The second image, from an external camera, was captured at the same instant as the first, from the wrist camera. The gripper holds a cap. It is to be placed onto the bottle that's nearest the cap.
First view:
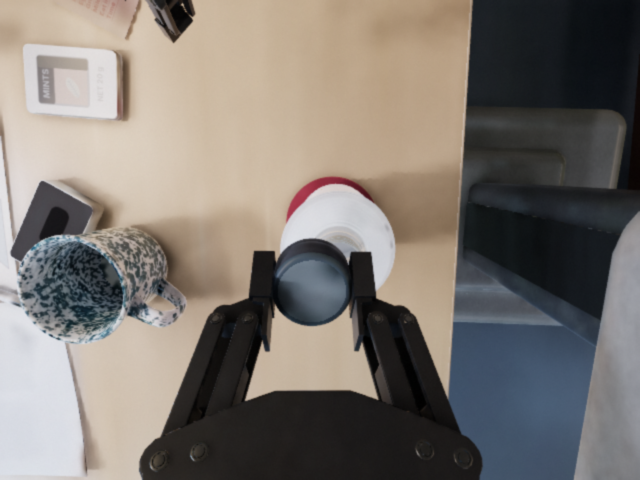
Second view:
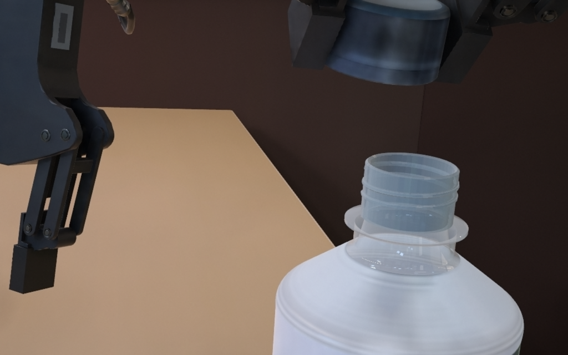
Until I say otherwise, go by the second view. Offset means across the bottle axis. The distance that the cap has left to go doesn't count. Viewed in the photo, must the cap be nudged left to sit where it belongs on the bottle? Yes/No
No
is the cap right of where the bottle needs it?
no
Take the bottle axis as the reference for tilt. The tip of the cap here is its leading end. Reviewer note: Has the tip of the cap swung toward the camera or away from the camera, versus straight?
The tip has swung 6.5° away from the camera.
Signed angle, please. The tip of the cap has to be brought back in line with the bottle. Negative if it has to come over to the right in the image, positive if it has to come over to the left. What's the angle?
-5.9°
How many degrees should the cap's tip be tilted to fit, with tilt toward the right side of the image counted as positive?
5.9°
